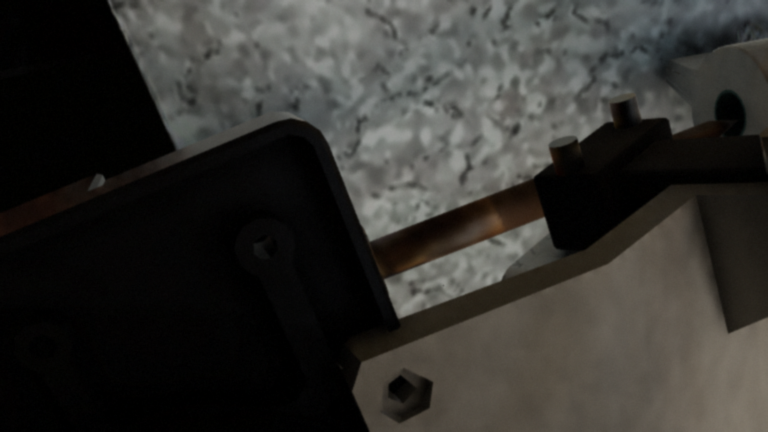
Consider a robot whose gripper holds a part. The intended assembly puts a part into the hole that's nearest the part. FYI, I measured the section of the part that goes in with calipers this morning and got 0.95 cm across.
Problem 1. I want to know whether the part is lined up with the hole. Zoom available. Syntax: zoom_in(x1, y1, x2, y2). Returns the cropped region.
zoom_in(658, 60, 768, 170)
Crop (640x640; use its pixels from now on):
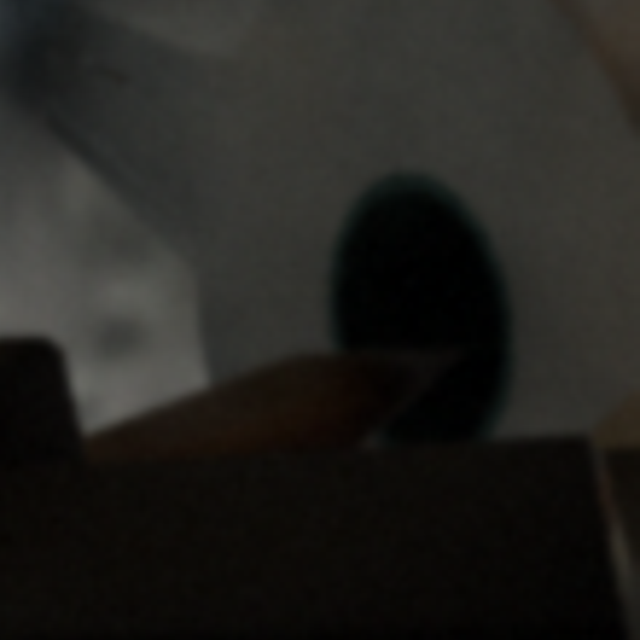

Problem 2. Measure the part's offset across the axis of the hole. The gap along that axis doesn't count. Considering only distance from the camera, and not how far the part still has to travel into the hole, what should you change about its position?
Move it farther from the camera

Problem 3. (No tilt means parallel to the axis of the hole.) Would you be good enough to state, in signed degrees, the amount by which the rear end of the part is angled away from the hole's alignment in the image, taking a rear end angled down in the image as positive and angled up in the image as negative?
+10°

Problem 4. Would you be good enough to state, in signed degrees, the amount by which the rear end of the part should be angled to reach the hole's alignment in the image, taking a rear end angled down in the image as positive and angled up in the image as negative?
-10°

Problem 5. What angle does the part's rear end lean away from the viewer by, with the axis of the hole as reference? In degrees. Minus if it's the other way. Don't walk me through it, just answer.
3

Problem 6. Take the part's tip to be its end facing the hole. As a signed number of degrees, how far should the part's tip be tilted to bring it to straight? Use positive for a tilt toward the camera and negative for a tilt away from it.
-3°

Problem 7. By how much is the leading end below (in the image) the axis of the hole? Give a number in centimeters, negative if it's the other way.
0.2

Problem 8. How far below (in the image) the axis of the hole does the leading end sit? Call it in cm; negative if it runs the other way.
0.2

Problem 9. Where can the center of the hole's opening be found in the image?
[418, 323]

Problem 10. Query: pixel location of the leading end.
[468, 350]

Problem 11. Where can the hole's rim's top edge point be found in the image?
[395, 189]

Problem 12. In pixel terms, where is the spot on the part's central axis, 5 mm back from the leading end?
[358, 392]

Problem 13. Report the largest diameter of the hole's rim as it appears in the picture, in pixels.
267 px

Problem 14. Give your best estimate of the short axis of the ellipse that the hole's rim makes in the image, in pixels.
161 px

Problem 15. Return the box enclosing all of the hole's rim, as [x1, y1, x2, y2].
[338, 189, 503, 455]

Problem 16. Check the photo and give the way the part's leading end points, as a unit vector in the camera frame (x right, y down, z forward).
[0.93, -0.36, 0.04]

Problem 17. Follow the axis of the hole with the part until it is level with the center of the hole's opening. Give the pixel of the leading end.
[498, 344]
